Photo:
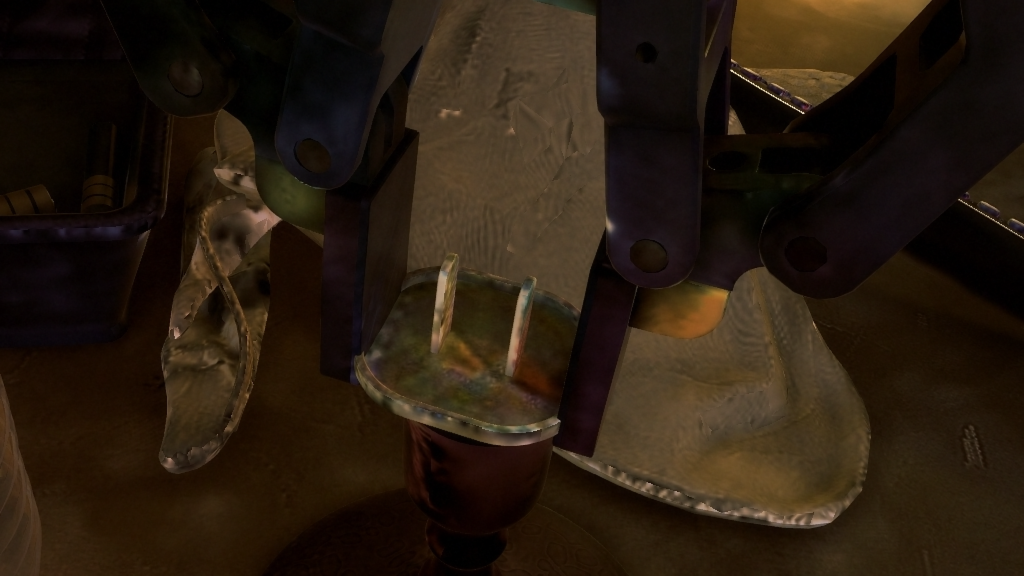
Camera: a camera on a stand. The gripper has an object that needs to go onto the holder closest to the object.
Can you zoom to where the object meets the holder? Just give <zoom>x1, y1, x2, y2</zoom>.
<zoom>280, 196, 660, 576</zoom>
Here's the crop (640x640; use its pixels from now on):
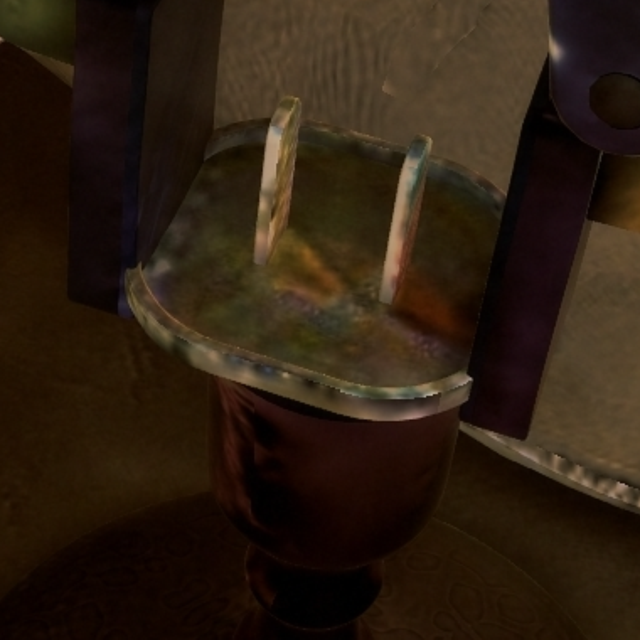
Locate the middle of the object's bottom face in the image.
(330, 272)
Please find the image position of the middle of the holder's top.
(345, 308)
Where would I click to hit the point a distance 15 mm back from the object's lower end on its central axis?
(347, 157)
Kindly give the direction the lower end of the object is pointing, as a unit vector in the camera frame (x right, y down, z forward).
[-0.12, 0.74, 0.66]
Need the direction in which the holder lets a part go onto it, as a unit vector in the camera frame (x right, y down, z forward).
[-0.10, 0.75, 0.65]
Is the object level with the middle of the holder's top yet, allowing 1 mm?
No
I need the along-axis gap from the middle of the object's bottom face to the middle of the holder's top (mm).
6.6 mm
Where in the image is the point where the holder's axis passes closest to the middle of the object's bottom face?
(351, 262)
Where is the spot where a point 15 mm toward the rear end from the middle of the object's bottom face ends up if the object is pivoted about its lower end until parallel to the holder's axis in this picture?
(344, 156)
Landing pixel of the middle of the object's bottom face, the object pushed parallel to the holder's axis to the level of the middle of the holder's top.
(325, 319)
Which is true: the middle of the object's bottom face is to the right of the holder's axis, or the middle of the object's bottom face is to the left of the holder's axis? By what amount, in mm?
Left, 1.9 mm
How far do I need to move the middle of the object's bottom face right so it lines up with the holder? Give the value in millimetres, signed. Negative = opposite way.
+1.9
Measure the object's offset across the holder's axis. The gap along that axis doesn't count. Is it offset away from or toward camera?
Toward
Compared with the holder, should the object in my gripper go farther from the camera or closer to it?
It should go farther from the camera.
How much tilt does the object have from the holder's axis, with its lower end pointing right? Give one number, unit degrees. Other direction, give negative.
-1
